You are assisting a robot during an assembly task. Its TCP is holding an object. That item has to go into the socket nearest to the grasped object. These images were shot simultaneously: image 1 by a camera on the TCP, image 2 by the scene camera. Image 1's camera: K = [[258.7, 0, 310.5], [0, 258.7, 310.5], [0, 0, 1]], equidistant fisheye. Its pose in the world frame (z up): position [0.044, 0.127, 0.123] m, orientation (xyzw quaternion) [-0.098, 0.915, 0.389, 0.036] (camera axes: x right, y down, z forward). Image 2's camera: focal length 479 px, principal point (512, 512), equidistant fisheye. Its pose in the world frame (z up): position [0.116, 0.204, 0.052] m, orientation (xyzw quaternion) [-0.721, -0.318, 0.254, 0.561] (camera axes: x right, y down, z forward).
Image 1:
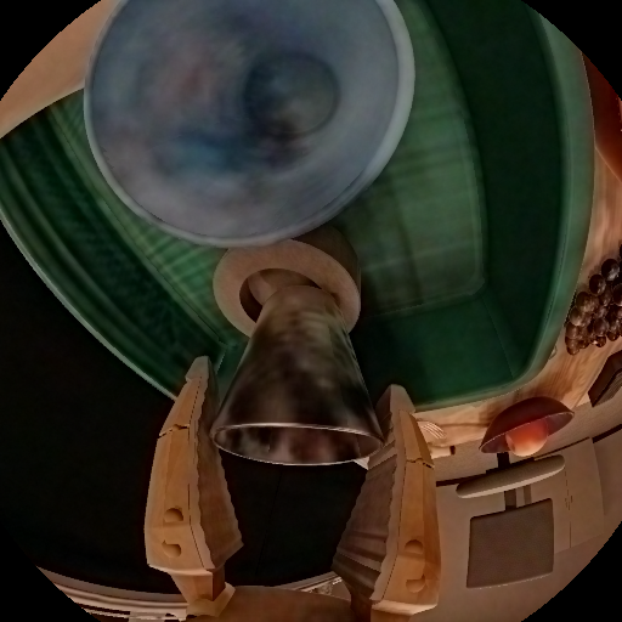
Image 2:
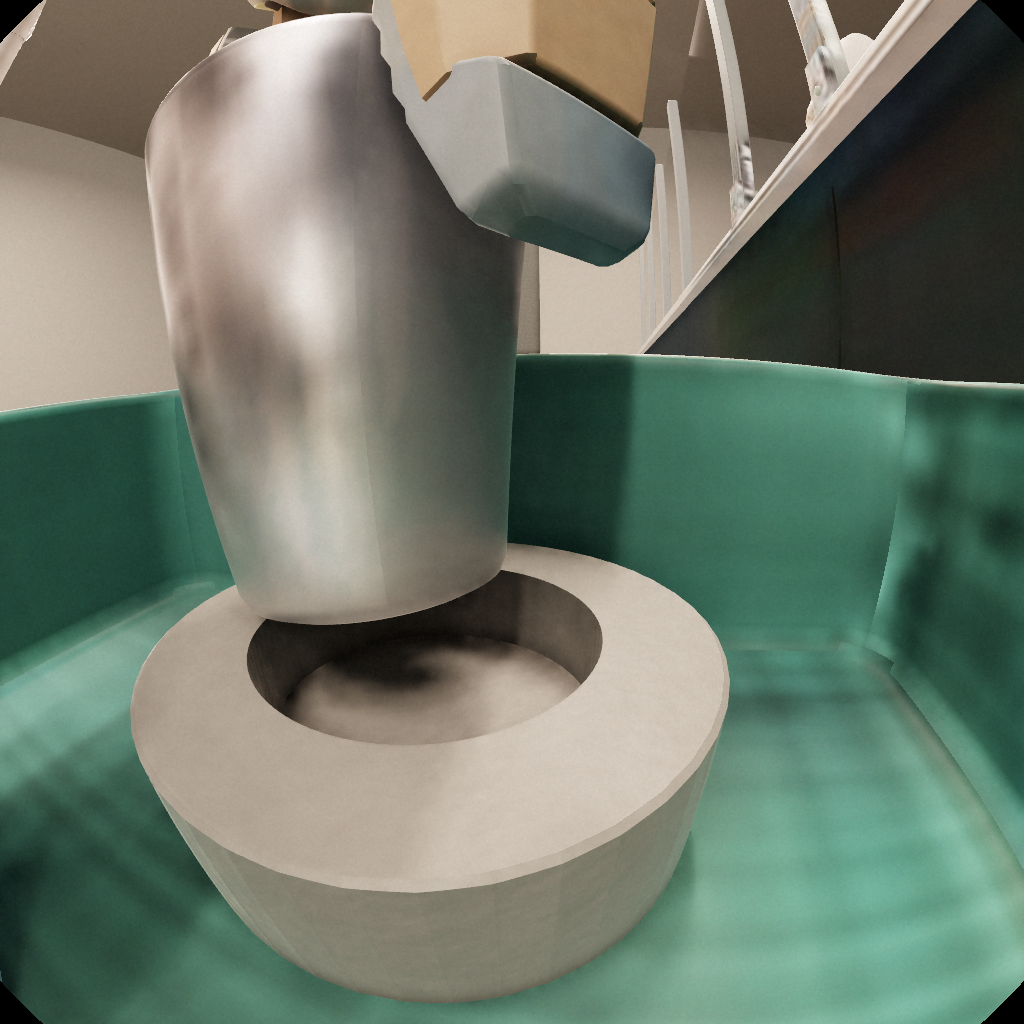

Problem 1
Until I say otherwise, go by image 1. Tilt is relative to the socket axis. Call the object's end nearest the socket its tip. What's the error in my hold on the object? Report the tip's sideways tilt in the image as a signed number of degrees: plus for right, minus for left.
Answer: -7.4°
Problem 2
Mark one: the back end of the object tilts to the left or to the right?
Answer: right
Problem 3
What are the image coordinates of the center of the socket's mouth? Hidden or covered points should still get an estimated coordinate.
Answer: (283, 305)
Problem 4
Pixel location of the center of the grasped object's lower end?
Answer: (302, 313)
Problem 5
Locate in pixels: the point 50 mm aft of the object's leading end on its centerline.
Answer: (298, 393)
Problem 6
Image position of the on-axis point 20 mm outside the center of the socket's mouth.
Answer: (275, 331)
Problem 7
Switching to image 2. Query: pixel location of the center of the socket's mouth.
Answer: (422, 626)
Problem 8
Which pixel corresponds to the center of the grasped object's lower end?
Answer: (374, 581)
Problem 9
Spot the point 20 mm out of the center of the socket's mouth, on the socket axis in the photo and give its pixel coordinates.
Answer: (412, 498)
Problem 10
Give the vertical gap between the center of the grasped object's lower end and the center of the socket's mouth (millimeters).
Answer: 4.3 mm
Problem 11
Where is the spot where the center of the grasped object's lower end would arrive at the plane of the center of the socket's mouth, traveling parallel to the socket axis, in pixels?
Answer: (376, 604)
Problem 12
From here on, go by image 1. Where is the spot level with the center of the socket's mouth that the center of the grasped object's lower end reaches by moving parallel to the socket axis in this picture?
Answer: (303, 307)
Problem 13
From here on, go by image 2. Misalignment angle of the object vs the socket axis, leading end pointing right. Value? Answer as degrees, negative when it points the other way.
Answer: 3.6
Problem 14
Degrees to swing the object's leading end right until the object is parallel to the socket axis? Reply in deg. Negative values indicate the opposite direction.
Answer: -3.6
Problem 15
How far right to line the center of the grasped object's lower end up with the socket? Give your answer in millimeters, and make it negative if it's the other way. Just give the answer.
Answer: 6.9
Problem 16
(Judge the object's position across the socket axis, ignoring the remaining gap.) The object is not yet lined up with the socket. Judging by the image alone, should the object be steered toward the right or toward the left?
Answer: Toward the right
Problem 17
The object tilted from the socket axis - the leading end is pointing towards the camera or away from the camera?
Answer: Towards
